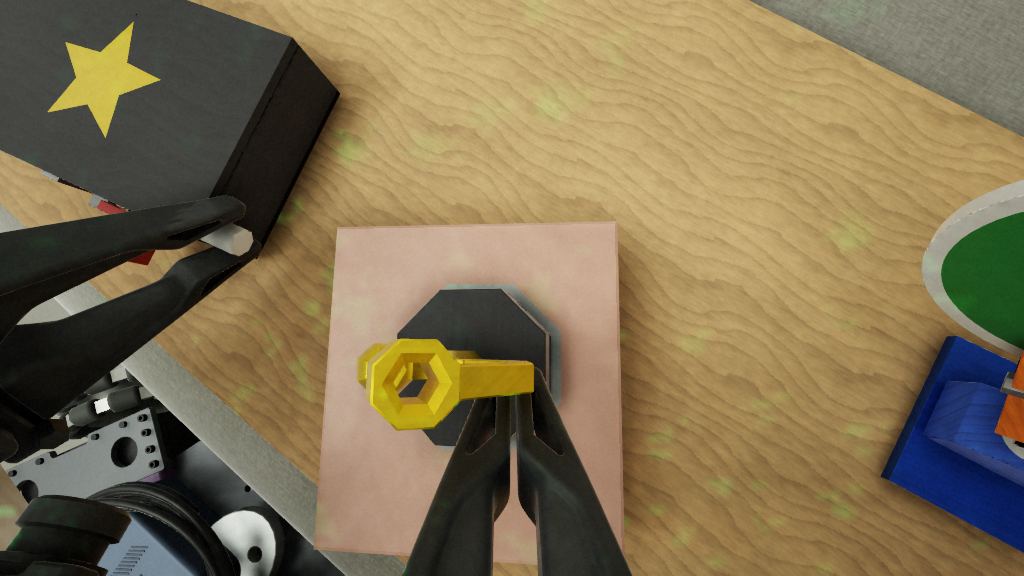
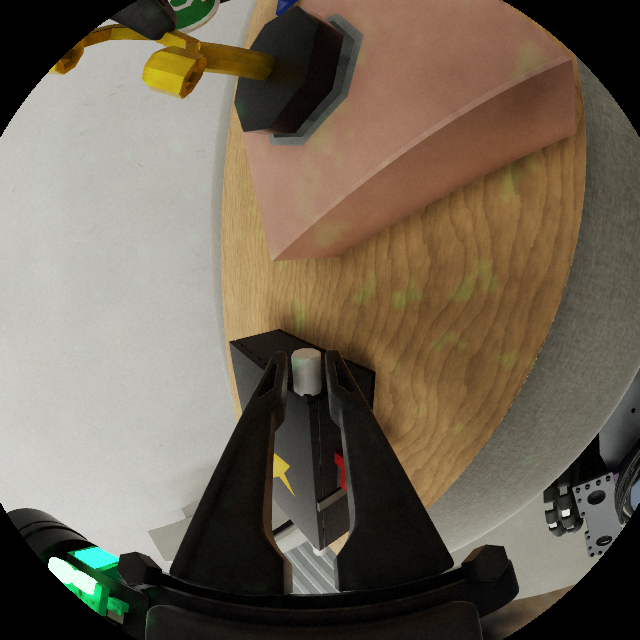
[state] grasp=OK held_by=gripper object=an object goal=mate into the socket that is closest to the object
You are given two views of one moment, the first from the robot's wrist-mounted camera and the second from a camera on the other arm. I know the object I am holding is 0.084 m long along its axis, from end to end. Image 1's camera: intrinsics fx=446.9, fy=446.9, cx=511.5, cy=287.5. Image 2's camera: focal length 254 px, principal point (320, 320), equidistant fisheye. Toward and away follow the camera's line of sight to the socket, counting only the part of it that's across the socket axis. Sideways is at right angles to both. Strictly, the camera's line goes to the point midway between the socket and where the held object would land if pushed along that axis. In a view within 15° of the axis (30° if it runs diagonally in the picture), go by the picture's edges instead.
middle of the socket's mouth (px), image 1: (478, 365)
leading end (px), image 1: (477, 365)
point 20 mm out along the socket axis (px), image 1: (464, 366)
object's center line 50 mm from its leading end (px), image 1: (412, 372)
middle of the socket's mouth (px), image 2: (301, 78)
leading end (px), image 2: (292, 74)
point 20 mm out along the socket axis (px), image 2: (247, 62)
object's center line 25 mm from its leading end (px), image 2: (221, 59)
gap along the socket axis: 3.5 mm
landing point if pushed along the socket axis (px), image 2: (300, 77)
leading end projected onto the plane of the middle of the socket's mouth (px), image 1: (479, 364)
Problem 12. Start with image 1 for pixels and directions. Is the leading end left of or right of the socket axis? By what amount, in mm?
right, 0.3 mm
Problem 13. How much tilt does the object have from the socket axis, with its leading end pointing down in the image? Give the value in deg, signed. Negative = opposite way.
-0.4
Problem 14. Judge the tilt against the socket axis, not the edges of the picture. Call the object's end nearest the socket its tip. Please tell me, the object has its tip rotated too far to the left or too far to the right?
Too far to the right.
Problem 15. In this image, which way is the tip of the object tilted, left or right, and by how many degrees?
Right, 4.5 degrees
